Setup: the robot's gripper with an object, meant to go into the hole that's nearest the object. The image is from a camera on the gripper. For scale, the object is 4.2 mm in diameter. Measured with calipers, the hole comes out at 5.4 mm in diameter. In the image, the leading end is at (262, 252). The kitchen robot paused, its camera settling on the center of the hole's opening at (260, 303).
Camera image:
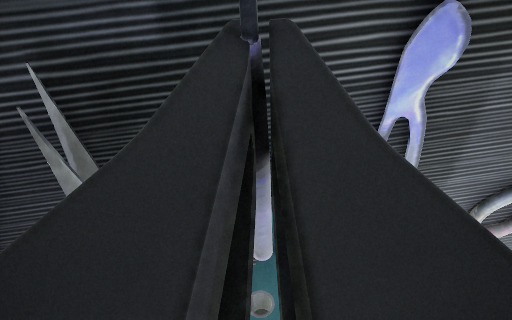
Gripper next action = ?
Shift the object 1.3 mm left and 1.9 mm towards the camera. Then push it straight in.
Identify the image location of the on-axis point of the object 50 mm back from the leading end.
(251, 66)
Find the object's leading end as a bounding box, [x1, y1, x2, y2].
[251, 243, 272, 262]
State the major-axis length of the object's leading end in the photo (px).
21 px
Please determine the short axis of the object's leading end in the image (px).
19 px
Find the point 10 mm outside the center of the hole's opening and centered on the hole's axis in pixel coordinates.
(258, 286)
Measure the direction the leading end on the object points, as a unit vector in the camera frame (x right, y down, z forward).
[0.04, 0.60, 0.80]
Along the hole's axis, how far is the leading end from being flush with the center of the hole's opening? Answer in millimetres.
22.0 mm
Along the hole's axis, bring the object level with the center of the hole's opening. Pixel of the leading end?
(265, 295)
